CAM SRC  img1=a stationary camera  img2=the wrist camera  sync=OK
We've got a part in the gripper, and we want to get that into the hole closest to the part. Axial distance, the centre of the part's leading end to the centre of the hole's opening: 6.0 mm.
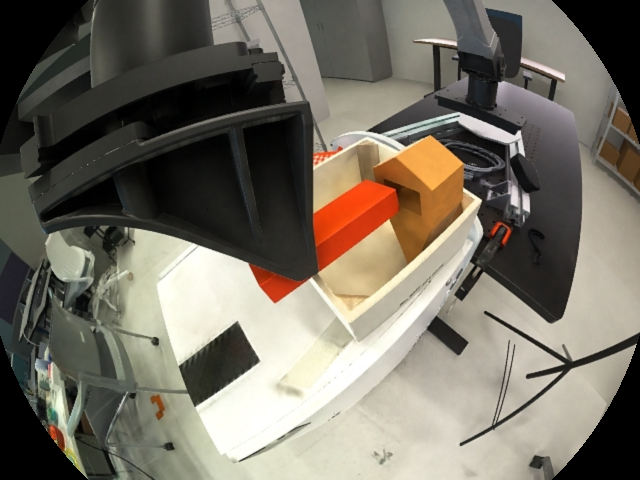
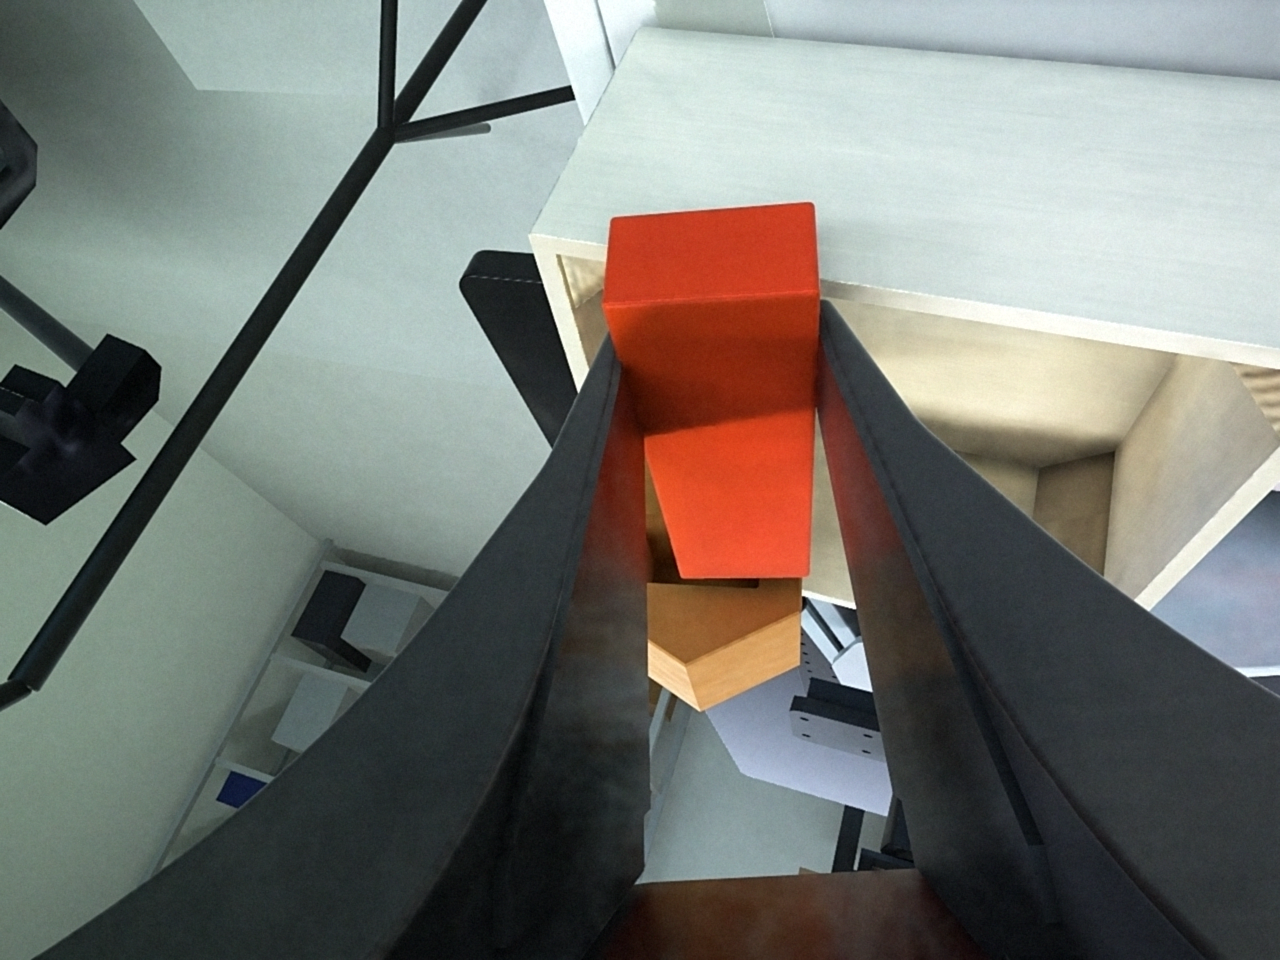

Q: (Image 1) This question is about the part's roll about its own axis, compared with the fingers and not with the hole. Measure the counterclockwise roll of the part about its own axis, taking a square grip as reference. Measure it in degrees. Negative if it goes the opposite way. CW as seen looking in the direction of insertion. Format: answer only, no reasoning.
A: -5

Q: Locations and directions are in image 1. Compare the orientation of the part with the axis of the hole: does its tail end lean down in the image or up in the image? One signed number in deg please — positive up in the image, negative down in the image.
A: 1

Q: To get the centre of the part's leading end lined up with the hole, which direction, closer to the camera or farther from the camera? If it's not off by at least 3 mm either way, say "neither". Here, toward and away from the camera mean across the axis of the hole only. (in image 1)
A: Closer

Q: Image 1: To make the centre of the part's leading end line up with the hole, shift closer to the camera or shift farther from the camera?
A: Closer

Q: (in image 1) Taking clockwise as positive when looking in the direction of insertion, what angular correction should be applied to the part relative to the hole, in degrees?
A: 4°

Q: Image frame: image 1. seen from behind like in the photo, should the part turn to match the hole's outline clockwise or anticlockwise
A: clockwise

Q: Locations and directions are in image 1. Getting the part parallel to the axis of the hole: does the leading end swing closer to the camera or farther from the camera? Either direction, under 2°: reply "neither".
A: neither
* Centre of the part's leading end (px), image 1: (382, 194)
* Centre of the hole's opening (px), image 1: (402, 196)
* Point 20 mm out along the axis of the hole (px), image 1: (379, 214)
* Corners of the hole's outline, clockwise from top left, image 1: (383, 178), (419, 192), (421, 216), (387, 200)
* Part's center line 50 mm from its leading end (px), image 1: (319, 238)
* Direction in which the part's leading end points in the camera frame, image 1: [0.80, -0.56, 0.21]
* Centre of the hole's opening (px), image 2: (696, 549)
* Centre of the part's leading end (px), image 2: (744, 545)
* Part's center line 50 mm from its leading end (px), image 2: (729, 421)
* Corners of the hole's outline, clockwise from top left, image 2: (638, 513), (763, 518), (758, 588), (628, 581)
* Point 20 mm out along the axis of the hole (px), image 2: (687, 508)
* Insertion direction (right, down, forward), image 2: [0.15, 0.50, 0.85]
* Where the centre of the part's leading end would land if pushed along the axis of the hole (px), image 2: (745, 557)
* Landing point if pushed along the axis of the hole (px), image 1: (389, 189)
